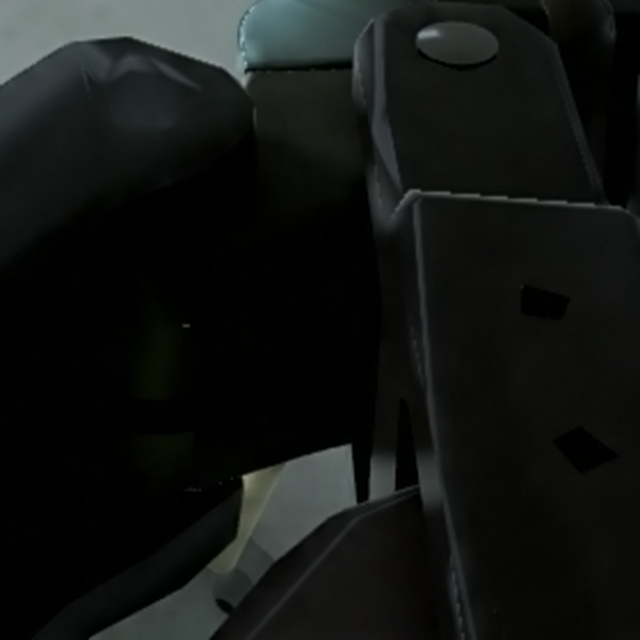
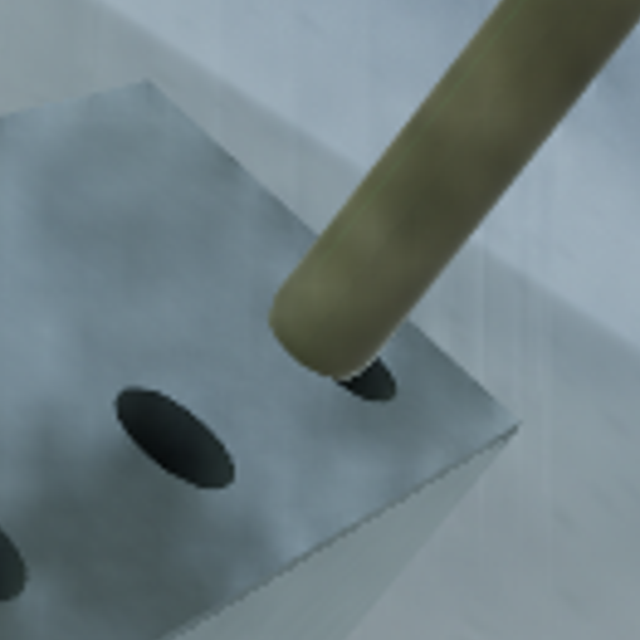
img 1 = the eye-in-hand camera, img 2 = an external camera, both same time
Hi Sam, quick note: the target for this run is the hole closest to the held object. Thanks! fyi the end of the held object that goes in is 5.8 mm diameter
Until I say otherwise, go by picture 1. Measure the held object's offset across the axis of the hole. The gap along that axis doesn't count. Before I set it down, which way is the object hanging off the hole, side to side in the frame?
Left
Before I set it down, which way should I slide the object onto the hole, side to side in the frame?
Right
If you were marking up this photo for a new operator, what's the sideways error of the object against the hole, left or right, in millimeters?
Left, 2.7 mm
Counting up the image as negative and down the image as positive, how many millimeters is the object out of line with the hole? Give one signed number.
-4.3 mm
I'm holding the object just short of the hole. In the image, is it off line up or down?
up
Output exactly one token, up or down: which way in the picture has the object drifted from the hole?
up
